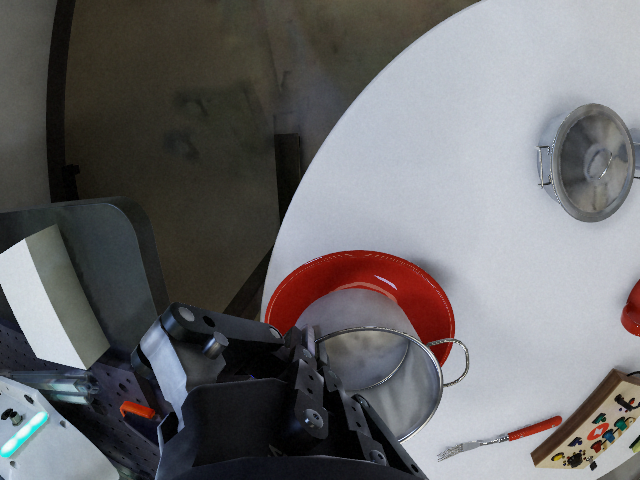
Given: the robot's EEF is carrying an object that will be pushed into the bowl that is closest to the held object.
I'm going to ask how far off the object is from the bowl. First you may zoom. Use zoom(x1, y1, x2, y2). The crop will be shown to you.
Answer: zoom(220, 170, 530, 480)
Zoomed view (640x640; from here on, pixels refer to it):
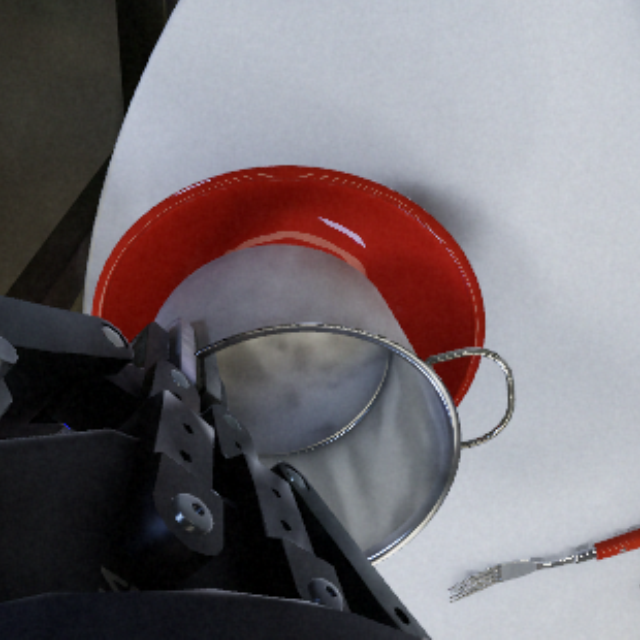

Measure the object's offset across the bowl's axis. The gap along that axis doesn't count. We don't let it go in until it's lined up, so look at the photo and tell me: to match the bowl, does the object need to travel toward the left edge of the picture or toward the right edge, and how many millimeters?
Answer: Toward the right edge, 4.9 mm

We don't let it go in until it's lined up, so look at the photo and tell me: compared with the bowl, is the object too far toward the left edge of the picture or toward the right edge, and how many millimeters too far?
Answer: Toward the left edge, 4.9 mm

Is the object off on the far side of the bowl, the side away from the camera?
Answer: No

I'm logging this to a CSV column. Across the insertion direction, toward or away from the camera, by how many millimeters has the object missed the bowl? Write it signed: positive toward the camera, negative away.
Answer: 16.1

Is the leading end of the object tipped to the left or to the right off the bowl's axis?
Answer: left

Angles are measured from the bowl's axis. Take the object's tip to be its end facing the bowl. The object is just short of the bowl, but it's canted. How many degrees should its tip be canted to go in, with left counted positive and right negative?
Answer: -7.5°

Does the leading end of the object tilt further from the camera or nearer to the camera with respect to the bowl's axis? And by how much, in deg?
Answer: further, 9.7 degrees

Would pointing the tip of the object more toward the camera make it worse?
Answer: No
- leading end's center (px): [273, 359]
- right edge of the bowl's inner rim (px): [471, 360]
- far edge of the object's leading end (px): [267, 457]
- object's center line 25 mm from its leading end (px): [279, 395]
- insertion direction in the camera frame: [0.14, -0.34, 0.93]
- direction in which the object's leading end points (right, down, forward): [0.01, -0.18, 0.98]
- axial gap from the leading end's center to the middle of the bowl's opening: 0.0249 m
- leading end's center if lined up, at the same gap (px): [283, 393]
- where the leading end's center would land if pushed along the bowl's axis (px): [276, 320]
